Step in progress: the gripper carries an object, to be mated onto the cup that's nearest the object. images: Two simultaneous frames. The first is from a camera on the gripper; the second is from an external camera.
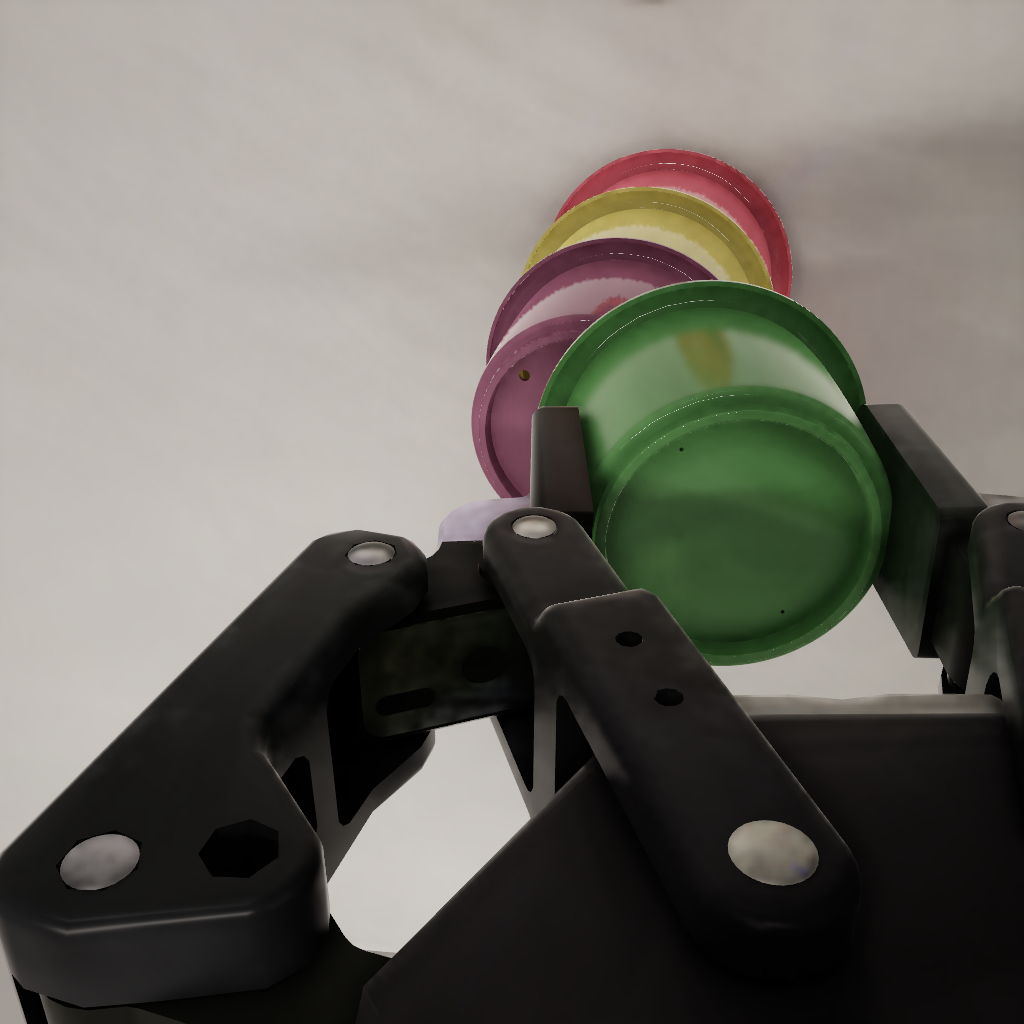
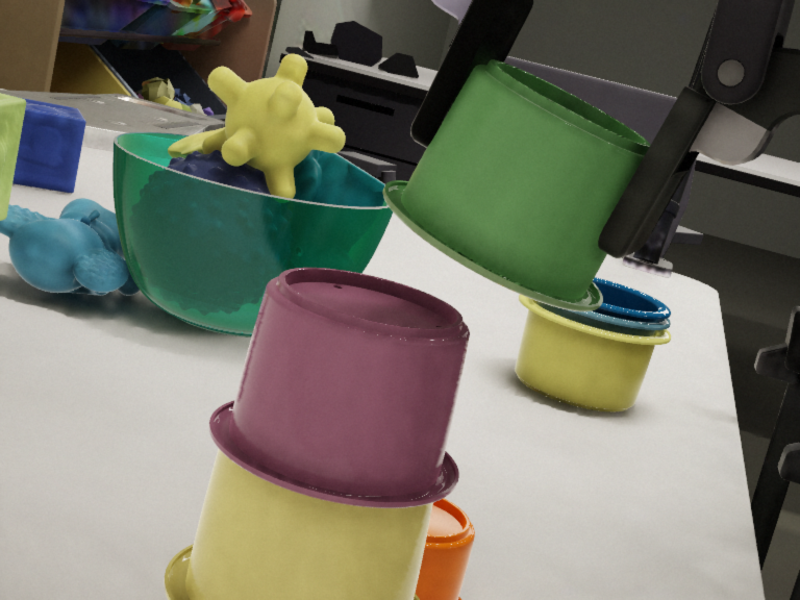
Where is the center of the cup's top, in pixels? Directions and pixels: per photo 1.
(587, 441)
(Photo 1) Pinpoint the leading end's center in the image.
(697, 440)
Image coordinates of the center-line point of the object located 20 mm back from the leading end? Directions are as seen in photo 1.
(717, 491)
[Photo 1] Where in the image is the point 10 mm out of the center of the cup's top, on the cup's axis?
(577, 462)
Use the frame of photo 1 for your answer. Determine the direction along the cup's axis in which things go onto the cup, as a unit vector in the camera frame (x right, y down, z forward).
[0.24, -0.44, 0.86]
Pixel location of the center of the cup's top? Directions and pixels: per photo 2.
(371, 296)
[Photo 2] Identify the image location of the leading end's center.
(490, 249)
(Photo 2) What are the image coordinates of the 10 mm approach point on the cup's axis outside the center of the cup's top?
(381, 254)
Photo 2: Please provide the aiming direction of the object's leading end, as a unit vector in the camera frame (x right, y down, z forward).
[-0.45, 0.85, 0.29]
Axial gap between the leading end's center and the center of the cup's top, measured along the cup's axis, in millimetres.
17 mm
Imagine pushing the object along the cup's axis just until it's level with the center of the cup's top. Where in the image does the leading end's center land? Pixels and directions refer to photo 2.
(471, 319)
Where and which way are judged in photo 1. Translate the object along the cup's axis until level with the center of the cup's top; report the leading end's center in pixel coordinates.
(706, 405)
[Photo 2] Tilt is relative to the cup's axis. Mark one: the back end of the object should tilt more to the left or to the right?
left
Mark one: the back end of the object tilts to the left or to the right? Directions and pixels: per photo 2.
right
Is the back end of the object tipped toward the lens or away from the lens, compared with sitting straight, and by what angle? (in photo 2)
Toward the lens, 4°
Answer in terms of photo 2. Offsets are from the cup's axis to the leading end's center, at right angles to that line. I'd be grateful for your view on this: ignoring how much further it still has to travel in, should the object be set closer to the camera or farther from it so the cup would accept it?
closer
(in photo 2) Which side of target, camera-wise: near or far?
Far.
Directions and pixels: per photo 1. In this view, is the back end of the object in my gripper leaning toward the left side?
No
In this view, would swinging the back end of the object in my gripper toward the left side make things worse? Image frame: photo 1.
No
